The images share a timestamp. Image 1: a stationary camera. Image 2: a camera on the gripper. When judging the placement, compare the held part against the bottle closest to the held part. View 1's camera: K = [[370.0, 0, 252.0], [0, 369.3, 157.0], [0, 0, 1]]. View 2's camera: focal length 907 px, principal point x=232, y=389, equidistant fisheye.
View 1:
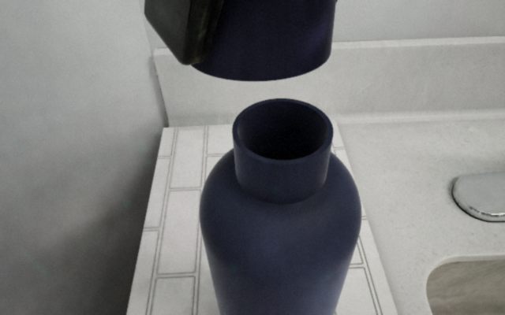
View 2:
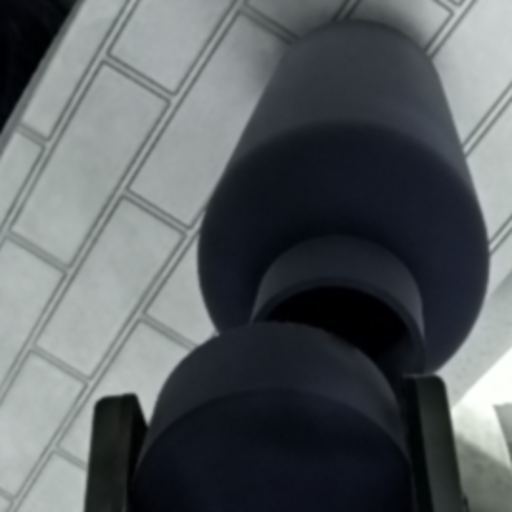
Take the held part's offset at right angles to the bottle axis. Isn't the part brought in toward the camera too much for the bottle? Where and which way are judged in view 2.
Yes

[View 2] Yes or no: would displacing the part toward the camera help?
No

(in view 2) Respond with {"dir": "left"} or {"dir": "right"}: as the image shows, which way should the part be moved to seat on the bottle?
{"dir": "right"}

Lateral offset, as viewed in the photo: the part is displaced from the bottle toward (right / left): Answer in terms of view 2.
Left

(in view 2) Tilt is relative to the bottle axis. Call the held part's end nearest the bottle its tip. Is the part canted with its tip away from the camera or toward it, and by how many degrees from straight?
Tip away from the camera, 8°

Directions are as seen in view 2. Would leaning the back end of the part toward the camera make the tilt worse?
Yes

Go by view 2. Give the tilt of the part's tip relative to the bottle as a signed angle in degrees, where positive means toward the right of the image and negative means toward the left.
-5°

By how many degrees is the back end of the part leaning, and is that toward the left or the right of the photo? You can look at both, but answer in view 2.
5°, toward the right.

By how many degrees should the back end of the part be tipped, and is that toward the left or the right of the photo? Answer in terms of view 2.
5°, toward the left.
